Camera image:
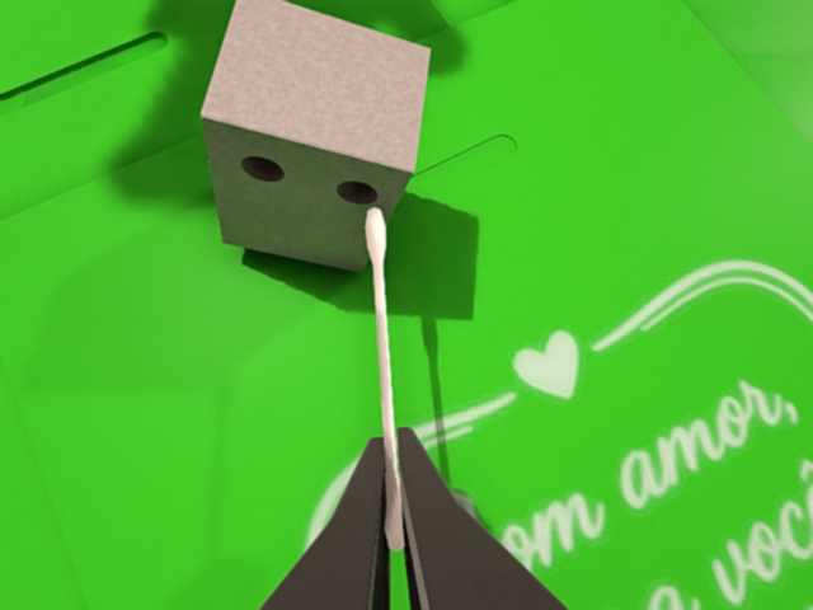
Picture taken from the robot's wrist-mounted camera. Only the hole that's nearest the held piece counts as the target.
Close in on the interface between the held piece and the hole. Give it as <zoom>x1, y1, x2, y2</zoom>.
<zoom>300, 130, 500, 330</zoom>
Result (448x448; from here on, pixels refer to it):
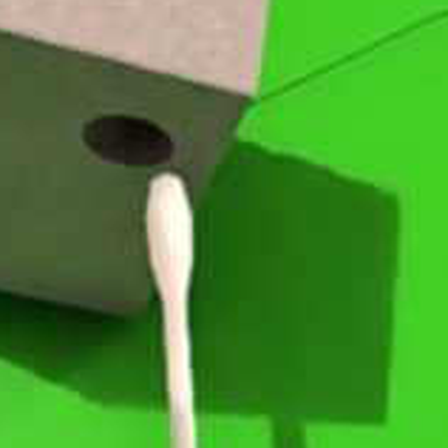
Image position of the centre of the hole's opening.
(128, 141)
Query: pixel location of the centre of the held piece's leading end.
(165, 173)
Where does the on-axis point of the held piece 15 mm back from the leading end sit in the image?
(174, 295)
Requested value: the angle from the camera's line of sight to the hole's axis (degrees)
58.8
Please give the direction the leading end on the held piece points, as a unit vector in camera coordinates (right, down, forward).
[-0.08, -0.94, 0.32]
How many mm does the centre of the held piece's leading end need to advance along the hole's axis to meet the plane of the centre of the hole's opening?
2 mm
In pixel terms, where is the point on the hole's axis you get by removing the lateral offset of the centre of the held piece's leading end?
(126, 153)
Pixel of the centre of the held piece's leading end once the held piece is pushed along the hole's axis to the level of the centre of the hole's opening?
(167, 161)
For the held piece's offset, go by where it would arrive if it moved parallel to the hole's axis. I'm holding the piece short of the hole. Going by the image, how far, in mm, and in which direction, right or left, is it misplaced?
5 mm, right
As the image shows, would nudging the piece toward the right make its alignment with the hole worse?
Yes
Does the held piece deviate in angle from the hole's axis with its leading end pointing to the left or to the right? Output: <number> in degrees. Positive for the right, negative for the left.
-11.2
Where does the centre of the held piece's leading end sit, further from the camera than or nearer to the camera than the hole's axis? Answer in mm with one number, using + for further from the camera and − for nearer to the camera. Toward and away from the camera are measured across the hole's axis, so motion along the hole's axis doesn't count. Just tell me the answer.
3
